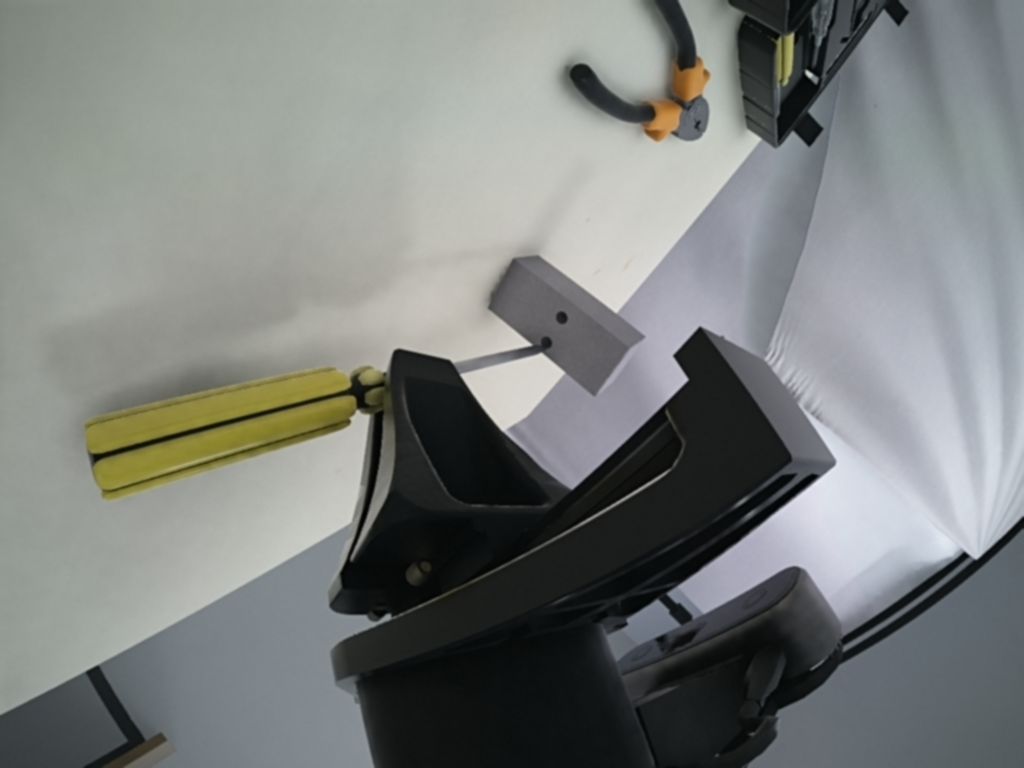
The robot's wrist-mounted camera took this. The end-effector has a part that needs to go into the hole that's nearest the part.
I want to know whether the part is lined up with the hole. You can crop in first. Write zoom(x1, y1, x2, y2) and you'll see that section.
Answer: zoom(500, 300, 600, 400)
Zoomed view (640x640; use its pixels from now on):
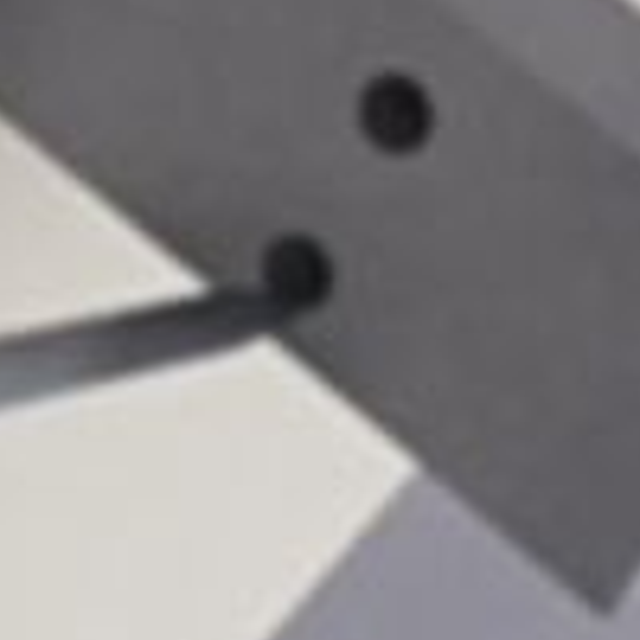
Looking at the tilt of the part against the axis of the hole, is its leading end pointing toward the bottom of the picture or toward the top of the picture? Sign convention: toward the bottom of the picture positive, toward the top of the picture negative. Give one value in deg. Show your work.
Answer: Leading end at [293, 305]
20 mm back along its center line: [132, 342]
If it were straight, that would be at [150, 373]
The difference has a component of 35.9 px toward the top of the picture
At about 15.2 px/mm, that's 35.9 / 15.2 = 2.4 mm
Its tail end leans asin(2.4 / 20) = 7° that way, so its leading end points toward the bottom of the picture
Answer: 7
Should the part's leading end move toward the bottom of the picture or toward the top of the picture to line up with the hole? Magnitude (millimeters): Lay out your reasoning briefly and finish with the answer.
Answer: Leading end at [293, 305], hole at [297, 272]
Gap along the axis ≈ 1.7 mm
Pushed straight in, it lands at [305, 299]
Its miss has a component of 27.4 px toward the bottom of the picture
Scale that way ≈ 13.9 px/mm
Offset = 27.4 / 13.9 = 2.0 mm
Answer: up, 2.0 mm
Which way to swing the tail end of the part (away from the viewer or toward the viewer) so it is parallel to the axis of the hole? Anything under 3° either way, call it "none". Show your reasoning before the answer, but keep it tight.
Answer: If it were straight, the part would be seen about 32° from end-on
It's seen about 33° from end-on
Its tail end leans 33 - 32 = 1° away from the viewer, so its leading end points toward the viewer
Answer: none
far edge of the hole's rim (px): [266, 287]
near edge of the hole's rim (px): [329, 257]
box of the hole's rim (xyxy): [262, 232, 334, 313]
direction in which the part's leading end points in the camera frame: [0.59, -0.19, 0.78]
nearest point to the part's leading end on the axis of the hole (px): [286, 278]
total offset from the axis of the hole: 2.0 mm
